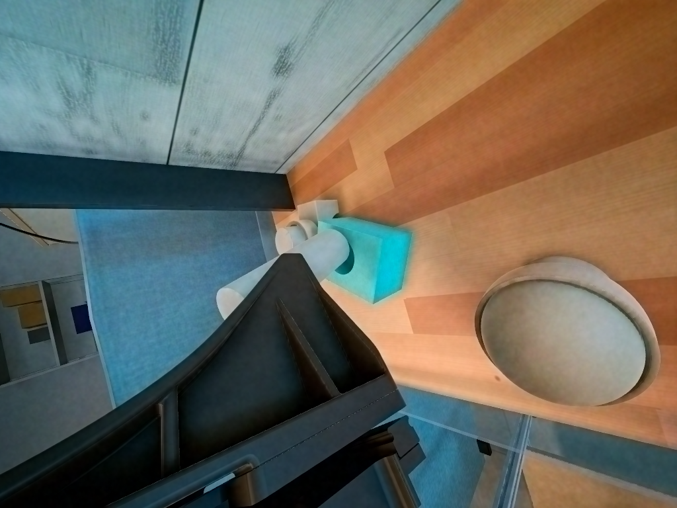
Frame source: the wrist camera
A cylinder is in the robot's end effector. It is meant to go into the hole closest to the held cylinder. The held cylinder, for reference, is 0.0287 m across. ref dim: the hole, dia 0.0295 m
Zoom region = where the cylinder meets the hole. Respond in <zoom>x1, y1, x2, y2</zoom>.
<zoom>270, 200, 370, 300</zoom>
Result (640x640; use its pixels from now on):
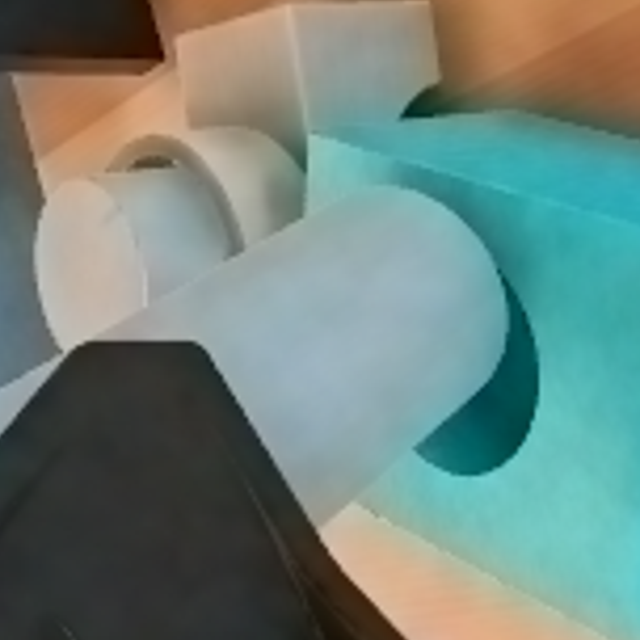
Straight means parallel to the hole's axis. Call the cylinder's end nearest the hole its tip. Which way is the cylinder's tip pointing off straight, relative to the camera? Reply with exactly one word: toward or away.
away
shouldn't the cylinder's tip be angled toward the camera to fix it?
yes
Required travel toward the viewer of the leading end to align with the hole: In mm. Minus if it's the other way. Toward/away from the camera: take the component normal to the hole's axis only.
0.2
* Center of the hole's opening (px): (449, 359)
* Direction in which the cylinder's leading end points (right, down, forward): [0.48, -0.38, 0.79]
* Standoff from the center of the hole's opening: 5.1 mm
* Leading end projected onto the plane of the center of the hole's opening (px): (433, 292)
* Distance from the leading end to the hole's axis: 8.5 mm
